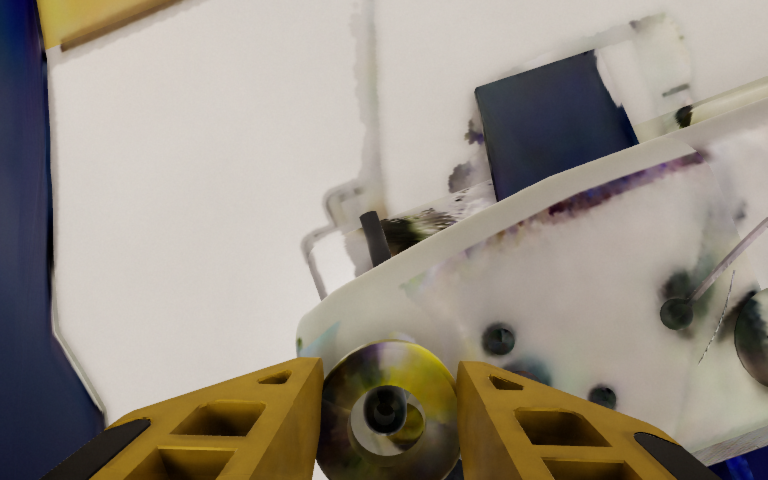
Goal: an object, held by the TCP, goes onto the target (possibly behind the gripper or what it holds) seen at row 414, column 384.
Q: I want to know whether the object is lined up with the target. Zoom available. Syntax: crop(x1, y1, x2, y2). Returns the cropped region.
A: crop(260, 240, 500, 480)
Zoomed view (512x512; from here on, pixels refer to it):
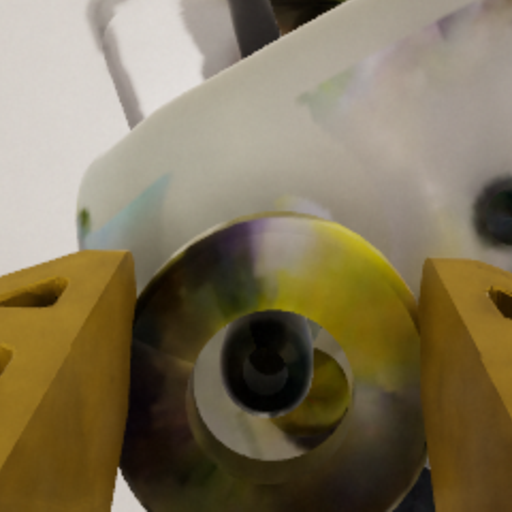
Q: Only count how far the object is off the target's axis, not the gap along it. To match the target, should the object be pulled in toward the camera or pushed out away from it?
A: Pushed out
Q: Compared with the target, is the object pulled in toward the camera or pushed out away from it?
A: Pulled in
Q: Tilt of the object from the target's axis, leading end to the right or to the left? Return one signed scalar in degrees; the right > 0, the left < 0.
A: -1
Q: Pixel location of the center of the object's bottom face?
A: [269, 375]
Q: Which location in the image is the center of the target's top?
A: [266, 371]
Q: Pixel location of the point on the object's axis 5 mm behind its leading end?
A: [268, 394]
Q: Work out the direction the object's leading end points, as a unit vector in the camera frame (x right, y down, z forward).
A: [0.03, 0.04, 1.00]
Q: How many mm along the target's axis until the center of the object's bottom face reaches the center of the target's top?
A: 4.8 mm
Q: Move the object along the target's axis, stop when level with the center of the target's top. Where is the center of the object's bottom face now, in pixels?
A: [271, 358]
